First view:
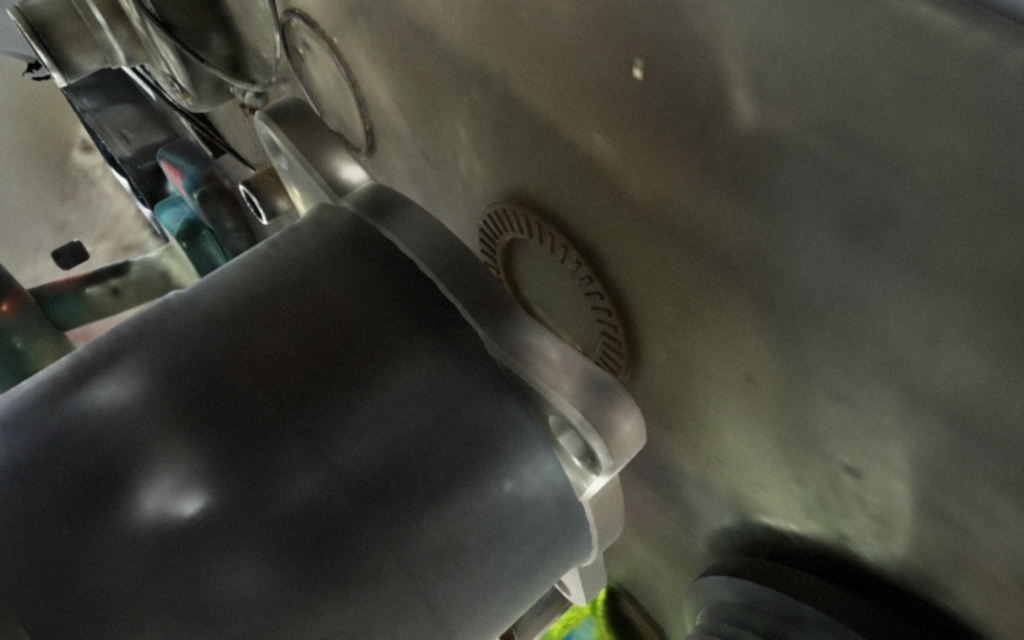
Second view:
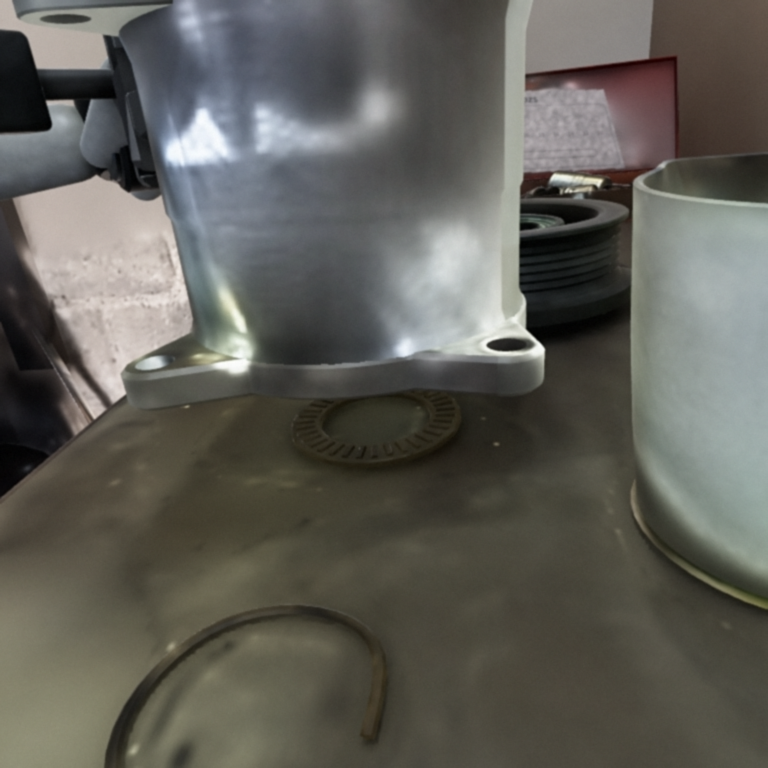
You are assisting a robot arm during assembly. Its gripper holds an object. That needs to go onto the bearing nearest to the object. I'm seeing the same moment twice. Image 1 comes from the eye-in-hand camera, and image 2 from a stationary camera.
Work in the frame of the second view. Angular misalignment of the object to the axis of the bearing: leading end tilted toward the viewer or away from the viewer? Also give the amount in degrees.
toward, 1 deg

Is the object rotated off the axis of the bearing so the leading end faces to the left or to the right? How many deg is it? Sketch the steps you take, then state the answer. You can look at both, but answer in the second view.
Leading end at x=359, y=334
50 mm back along its center line: x=344, y=193
If it were straight, that would be at x=342, y=193
The difference has a component of 2.6 px to the right
At about 2.99 px/mm, that's 2.6 / 2.99 = 0.9 mm
Its back end leans asin(0.9 / 50) = 1° that way, so its leading end points to the left
=> left, 1 deg

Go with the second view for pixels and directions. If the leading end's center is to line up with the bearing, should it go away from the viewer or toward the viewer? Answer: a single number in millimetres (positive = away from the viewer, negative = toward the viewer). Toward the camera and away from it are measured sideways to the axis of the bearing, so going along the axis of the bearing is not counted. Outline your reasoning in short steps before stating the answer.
The second view: leading end at x=359, y=334, bearing at x=375, y=413
The first view: leading end at x=463, y=361, bearing at x=544, y=301
Let g be the gap along the axis, d the offset away from the second view's camera, and s the offset to the right in the second view
s ≈ -2.2 mm
In the second view it looks 29.6 mm out along the axis: 0.89 g + 0.45 d = 29.6
In the first view it looks 0.2 mm across the axis (down is positive): 0.77 d + 0.64 s = 0.2
Solving: g = 32.2 mm, d = 2.1 mm
=> -2.1
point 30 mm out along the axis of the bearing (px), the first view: x=466, y=358
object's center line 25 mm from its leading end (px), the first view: x=390, y=416
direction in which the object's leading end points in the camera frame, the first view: [0.75, -0.56, 0.35]
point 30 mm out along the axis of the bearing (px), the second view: x=366, y=341
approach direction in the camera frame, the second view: [0.10, 0.91, 0.41]
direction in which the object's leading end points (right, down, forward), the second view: [0.08, 0.91, 0.40]
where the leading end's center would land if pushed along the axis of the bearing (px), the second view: x=369, y=412
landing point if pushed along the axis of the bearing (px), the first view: x=548, y=299
